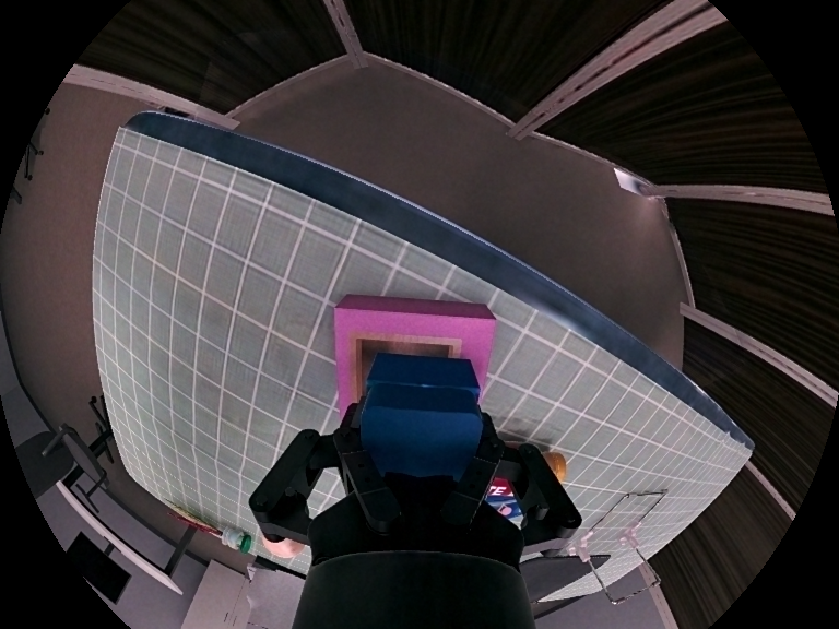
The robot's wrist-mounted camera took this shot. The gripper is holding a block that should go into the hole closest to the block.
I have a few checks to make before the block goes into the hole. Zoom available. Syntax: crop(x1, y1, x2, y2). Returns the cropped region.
crop(340, 290, 560, 510)
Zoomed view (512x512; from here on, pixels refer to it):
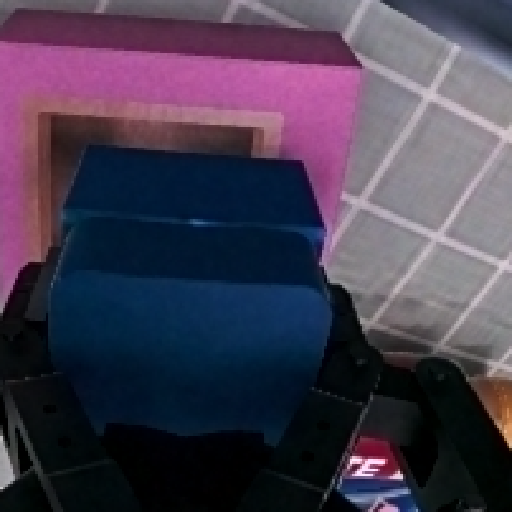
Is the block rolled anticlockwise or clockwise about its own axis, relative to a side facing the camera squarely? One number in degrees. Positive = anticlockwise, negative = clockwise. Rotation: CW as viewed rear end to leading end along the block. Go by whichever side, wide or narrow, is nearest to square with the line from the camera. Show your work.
Across its leading end, its midline runs from (82, 237) to (289, 253)
Square to the camera, that would run from (82, 243) to (289, 247)
So it's rolled about 4° clockwise
Answer: -4
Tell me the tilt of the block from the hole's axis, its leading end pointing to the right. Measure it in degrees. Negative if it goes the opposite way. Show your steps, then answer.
Leading end at (186, 246)
50 mm back along its center line: (183, 355)
If it were straight, that would be at (186, 362)
The difference has a component of 2.9 px to the left
At about 4.18 px/mm, that's 2.9 / 4.18 = 0.7 mm
Its rear end leans asin(0.7 / 50) = 1° that way, so its leading end points to the right
Answer: 1
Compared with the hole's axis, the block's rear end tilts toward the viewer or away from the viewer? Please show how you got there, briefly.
Leading end at (186, 246)
50 mm back along its center line: (183, 355)
If it were straight, that would be at (186, 362)
The difference has a component of 7.1 px toward the viewer
At about 2.93 px/mm, that's 7.1 / 2.93 = 2.4 mm
Its rear end leans asin(2.4 / 50) = 3° that way, so its leading end points away from the viewer
Answer: Toward
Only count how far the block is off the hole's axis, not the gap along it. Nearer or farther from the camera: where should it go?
nearer
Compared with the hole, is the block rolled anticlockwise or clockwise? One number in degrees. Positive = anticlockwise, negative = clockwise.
0
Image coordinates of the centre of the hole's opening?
(144, 218)
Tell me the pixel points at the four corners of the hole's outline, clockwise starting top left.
(37, 111), (265, 127), (239, 306), (41, 292)
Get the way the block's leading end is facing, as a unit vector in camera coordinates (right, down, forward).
[0.01, -0.27, 0.96]
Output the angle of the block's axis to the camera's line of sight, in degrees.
32
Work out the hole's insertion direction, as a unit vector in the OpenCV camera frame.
[0.00, -0.32, 0.95]
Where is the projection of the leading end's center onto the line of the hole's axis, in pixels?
(143, 230)
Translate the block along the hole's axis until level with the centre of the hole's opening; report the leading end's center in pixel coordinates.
(186, 234)
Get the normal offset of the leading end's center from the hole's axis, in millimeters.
14.0
